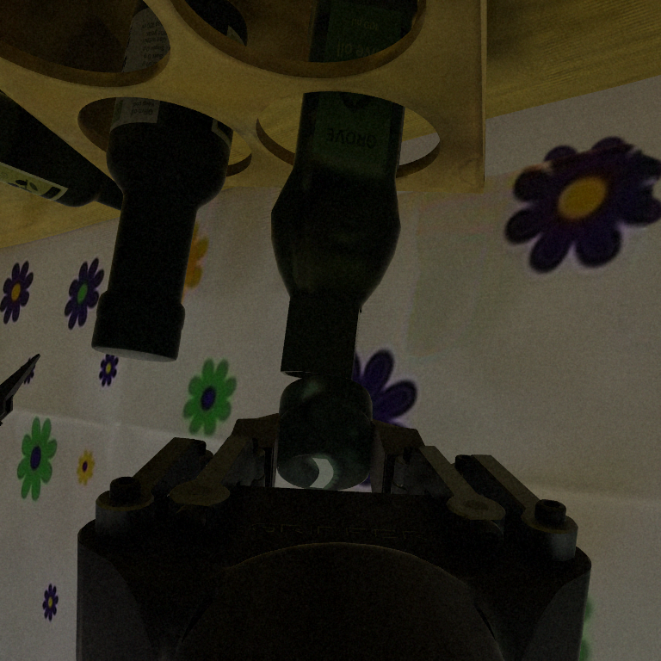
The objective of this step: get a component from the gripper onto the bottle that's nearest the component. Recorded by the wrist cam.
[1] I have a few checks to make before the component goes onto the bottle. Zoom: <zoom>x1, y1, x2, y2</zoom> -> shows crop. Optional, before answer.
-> <zoom>260, 300, 420, 460</zoom>
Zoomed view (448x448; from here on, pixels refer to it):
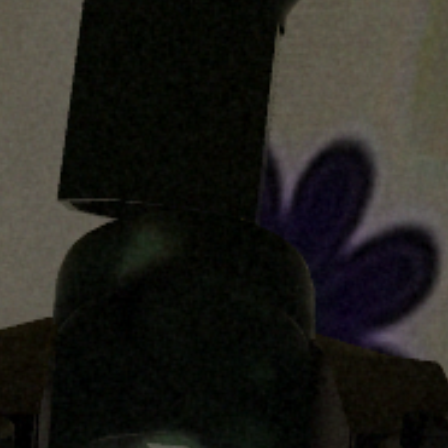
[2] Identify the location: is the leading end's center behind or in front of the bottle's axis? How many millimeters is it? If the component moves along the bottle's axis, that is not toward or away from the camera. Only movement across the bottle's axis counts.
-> Unclear from this view: probably between 8 mm in front and 4 mm behind. I'd look again from closer, or from another side.
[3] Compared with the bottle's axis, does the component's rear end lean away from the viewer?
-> No
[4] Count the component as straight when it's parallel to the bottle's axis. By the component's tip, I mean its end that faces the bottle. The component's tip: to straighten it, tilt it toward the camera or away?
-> Toward, by 26.4°.
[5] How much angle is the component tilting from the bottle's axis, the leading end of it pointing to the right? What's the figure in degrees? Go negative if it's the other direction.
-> -3.6
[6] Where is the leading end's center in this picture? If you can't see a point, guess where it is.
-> [185, 272]
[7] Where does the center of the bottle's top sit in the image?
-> [160, 216]
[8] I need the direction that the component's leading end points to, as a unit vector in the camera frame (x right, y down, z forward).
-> [0.03, -0.80, 0.60]
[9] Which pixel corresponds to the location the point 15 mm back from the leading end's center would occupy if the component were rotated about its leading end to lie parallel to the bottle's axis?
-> [171, 394]
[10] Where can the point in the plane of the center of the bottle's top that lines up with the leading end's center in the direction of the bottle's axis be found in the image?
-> [191, 219]
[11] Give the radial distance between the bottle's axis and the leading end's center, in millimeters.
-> 4 mm
